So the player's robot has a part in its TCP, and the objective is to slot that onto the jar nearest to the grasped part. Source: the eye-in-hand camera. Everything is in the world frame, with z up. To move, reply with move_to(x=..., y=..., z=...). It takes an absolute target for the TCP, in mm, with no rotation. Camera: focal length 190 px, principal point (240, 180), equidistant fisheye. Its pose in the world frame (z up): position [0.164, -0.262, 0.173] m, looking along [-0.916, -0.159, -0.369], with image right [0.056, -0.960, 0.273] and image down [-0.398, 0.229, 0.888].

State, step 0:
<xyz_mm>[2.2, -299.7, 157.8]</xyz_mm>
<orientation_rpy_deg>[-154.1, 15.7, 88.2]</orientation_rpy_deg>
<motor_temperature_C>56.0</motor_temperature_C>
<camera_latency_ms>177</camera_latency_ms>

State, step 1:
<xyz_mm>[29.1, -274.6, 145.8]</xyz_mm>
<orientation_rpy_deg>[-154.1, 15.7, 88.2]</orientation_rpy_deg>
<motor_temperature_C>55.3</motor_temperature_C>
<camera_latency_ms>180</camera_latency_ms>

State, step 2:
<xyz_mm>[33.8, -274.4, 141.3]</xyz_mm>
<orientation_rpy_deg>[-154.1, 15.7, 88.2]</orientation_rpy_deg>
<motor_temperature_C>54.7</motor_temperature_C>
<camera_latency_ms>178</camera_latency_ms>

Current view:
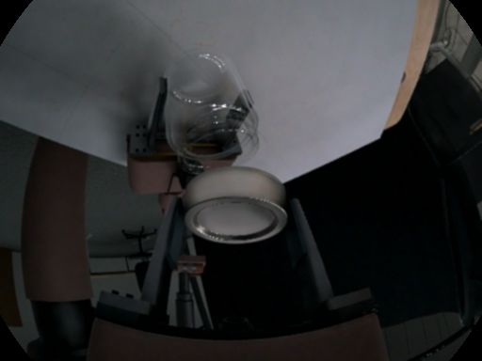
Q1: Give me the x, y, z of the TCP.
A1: [33.8, -274.4, 141.3]

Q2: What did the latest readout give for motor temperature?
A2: 54.7 C

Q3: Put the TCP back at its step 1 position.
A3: move_to(x=29.1, y=-274.6, z=145.8)
